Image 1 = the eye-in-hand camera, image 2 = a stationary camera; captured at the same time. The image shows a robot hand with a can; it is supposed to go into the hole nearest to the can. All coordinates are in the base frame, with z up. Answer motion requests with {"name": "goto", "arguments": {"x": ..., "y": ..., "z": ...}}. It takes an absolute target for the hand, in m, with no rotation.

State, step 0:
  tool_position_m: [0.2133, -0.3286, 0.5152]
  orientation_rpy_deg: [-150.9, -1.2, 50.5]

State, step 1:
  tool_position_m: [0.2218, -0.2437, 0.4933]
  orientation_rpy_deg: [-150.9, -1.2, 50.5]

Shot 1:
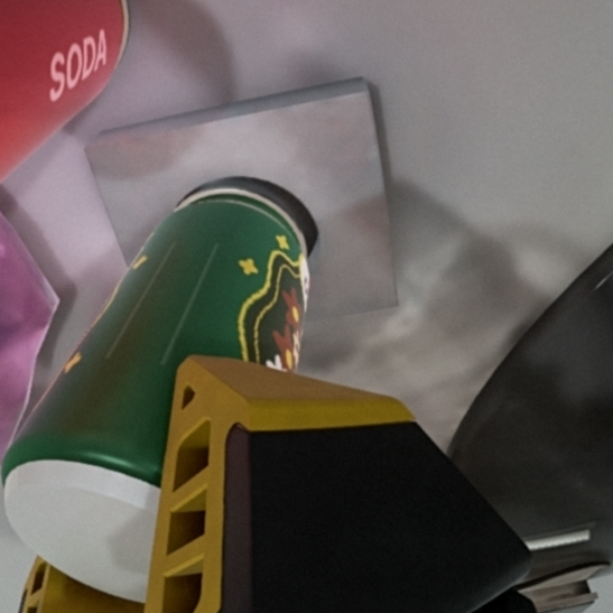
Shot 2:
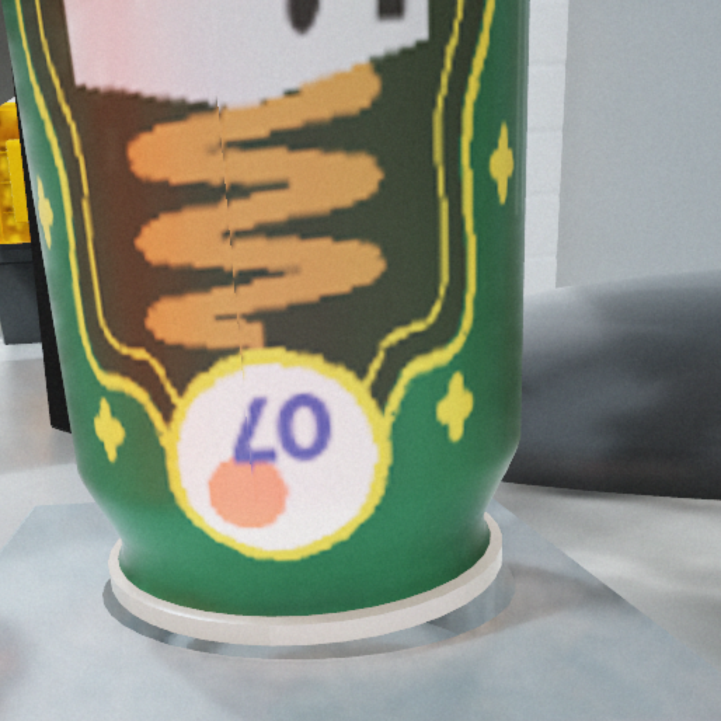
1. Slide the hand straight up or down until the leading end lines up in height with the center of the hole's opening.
{"name": "goto", "arguments": {"x": 0.2218, "y": -0.2437, "z": 0.4894}}

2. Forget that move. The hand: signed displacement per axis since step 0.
[0.0085, 0.0849, -0.0219]

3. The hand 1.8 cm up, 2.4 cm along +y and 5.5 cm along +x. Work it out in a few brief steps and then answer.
Now at [0.2218, -0.2437, 0.4933]
Move by [0.0550, 0.0240, 0.0180]
x: 0.2218 + 0.0550 = 0.2768
y: -0.2437 + 0.0240 = -0.2197
z: 0.4933 + 0.0180 = 0.5113
Final answer: {"name": "goto", "arguments": {"x": 0.2768, "y": -0.2197, "z": 0.5113}}
